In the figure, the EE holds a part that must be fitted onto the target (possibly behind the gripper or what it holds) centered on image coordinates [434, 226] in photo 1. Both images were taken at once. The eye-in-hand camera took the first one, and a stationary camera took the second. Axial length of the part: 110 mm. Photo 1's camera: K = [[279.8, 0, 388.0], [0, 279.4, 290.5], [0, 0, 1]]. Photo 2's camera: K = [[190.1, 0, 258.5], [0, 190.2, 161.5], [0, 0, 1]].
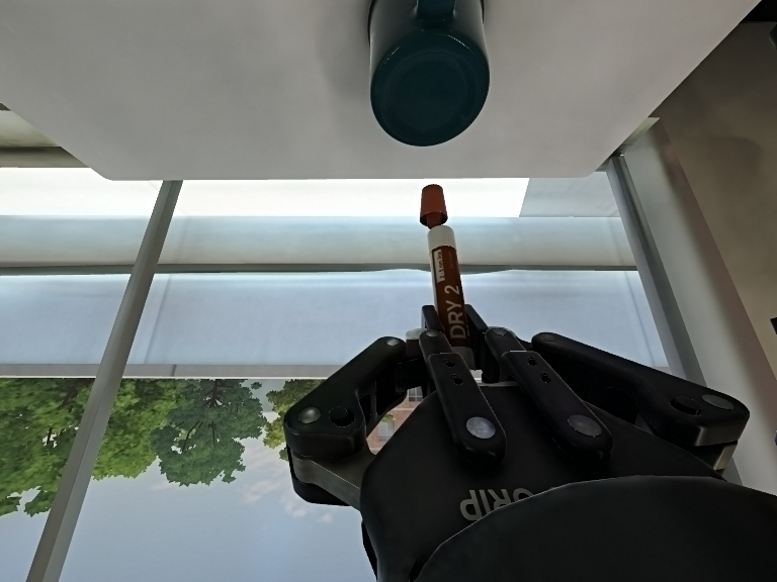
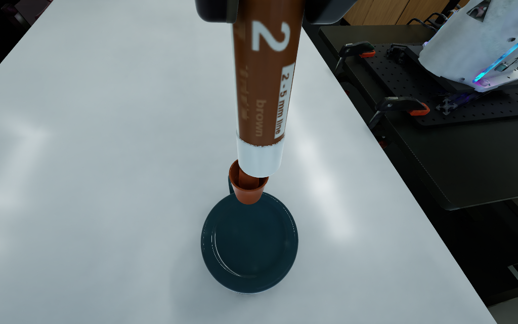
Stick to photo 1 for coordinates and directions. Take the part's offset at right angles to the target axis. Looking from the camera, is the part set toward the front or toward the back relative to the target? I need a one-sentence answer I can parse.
It is set toward the back.
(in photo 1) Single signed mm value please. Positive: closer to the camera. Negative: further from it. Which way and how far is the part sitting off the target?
-2.1
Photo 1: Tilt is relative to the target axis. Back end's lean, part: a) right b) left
a
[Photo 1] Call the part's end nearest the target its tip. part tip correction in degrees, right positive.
3
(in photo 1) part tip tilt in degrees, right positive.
-3
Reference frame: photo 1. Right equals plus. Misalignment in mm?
3.7 mm
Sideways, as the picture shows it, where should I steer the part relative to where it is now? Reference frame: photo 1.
Further left
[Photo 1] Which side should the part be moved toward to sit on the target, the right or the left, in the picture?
left
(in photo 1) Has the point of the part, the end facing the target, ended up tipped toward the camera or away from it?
Away from it
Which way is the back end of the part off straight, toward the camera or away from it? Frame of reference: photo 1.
Toward the camera, by 11°.
